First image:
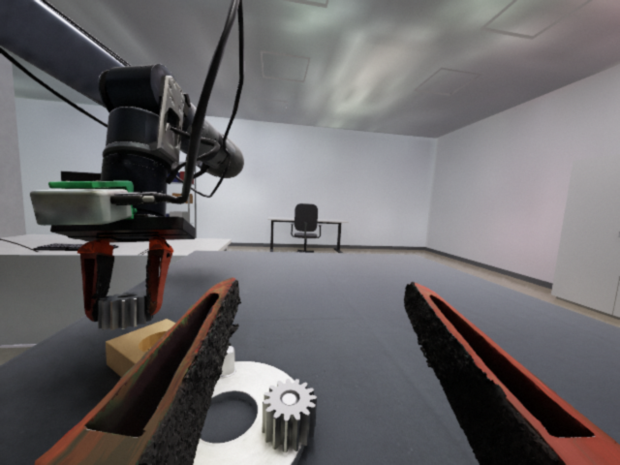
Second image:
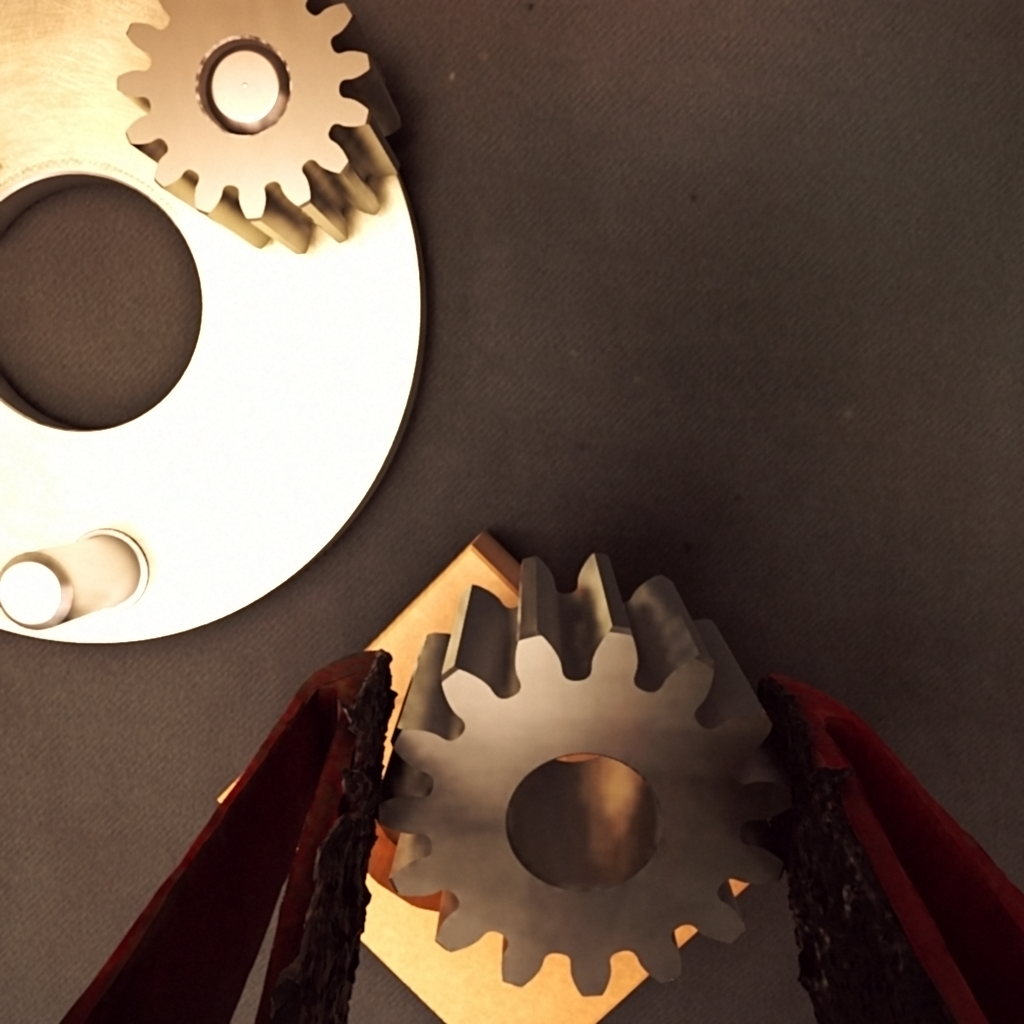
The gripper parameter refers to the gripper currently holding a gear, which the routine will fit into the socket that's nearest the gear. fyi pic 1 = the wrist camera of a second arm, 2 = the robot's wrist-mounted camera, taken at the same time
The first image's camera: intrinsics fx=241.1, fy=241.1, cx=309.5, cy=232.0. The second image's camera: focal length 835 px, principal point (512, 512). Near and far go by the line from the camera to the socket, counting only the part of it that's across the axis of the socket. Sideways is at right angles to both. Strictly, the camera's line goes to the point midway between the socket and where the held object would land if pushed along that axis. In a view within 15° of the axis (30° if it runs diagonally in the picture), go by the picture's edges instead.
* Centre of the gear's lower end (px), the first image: (127, 322)
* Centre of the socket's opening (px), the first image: (161, 340)
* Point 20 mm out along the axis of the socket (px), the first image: (161, 323)
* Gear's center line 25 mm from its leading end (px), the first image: (127, 296)
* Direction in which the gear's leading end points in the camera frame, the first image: [0.02, 1.00, -0.03]
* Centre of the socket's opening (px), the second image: (456, 800)
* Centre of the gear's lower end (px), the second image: (572, 707)
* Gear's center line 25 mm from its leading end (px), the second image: (583, 822)
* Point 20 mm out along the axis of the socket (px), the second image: (441, 855)
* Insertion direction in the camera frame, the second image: [0.05, -0.08, 1.00]
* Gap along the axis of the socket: 0.0380 m
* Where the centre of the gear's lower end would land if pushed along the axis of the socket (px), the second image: (568, 639)
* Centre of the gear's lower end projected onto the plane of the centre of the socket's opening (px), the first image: (128, 359)
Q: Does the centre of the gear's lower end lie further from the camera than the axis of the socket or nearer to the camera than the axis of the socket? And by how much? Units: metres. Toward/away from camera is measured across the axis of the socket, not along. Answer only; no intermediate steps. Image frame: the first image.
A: Nearer, 0.0207 m
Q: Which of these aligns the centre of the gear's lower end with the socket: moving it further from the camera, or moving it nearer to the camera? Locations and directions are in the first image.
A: Further
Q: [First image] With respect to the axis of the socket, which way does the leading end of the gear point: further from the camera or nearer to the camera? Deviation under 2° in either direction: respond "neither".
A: Nearer
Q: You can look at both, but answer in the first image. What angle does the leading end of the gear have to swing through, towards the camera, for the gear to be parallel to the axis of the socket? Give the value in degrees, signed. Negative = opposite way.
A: -9.0
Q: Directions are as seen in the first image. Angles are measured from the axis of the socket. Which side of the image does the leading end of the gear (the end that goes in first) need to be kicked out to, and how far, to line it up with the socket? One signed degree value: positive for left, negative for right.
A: -1.7°
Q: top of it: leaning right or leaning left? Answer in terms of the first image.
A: right
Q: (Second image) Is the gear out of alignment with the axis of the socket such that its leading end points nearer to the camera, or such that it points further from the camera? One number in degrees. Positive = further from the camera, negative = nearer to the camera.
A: -8.7
